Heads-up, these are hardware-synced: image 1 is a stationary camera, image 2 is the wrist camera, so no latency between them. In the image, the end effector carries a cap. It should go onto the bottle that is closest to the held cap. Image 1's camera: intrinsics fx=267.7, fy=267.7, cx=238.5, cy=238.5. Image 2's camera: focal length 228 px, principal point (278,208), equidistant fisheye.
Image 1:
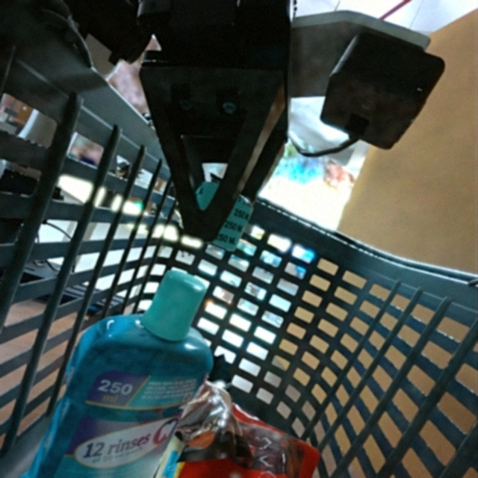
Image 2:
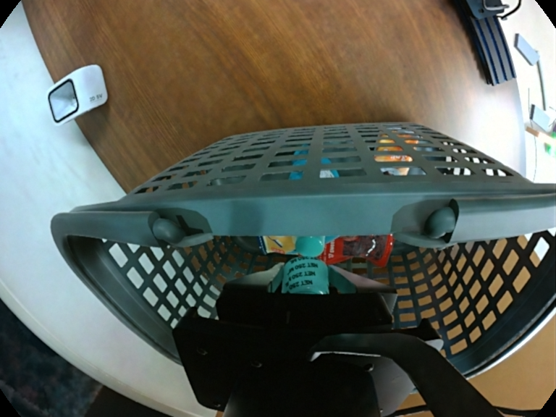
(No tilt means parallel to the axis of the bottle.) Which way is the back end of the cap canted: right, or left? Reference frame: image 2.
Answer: It's canted right.

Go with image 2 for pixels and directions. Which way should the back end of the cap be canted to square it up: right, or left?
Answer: It should be canted left.
